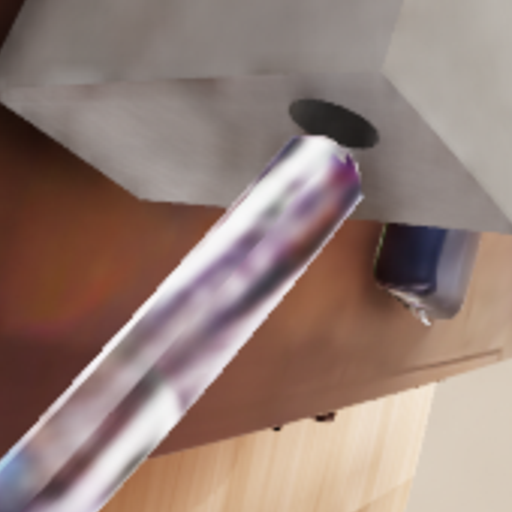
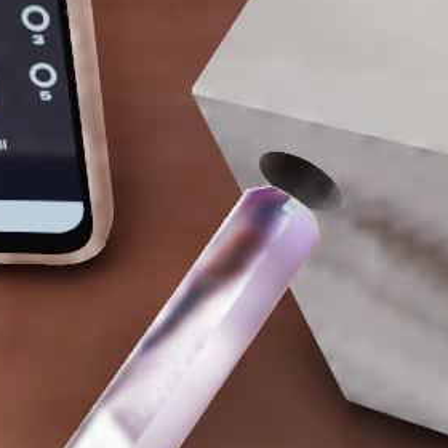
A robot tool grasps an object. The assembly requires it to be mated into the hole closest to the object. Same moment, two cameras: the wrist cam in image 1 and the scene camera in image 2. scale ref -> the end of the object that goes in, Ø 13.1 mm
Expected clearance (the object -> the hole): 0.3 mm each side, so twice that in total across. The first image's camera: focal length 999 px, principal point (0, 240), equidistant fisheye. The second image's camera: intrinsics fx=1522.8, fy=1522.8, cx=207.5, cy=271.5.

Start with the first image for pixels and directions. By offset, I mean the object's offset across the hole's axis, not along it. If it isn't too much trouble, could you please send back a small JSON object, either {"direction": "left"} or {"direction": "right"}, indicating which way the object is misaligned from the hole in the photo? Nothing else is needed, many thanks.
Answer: {"direction": "right"}
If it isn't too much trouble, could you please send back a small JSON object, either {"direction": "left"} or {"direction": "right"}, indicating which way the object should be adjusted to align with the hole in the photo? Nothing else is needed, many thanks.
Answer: {"direction": "left"}
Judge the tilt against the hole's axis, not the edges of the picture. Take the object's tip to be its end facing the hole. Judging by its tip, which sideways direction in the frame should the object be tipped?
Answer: Left
